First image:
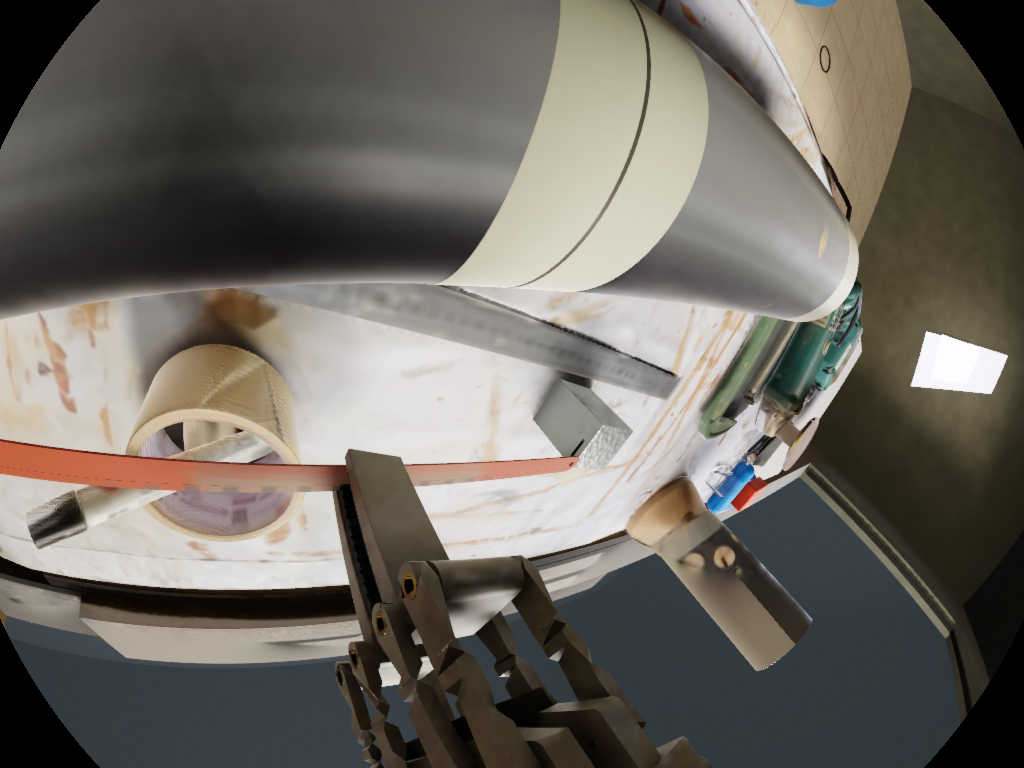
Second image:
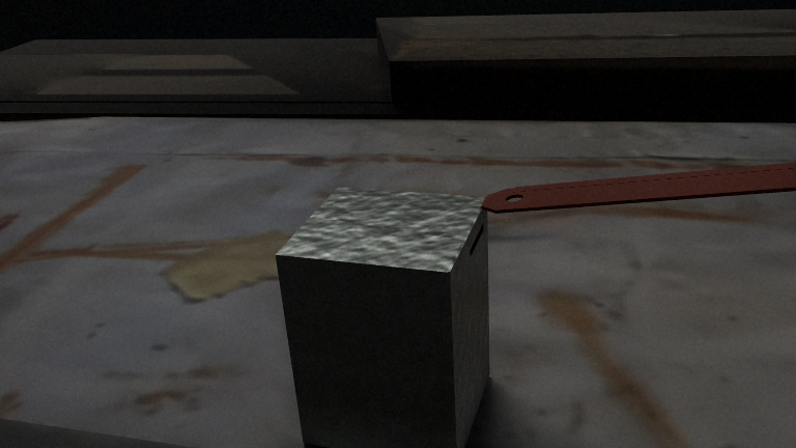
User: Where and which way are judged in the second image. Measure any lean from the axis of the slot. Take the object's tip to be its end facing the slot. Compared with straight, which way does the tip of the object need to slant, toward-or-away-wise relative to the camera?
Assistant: Toward the camera
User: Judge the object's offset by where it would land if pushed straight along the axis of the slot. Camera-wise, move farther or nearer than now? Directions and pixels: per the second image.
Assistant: Nearer
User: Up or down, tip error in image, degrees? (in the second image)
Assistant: Down 8°
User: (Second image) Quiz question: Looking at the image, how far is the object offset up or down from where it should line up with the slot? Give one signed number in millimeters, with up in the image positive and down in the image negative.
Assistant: +9 mm
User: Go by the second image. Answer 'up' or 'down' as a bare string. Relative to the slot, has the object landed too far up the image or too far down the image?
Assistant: up
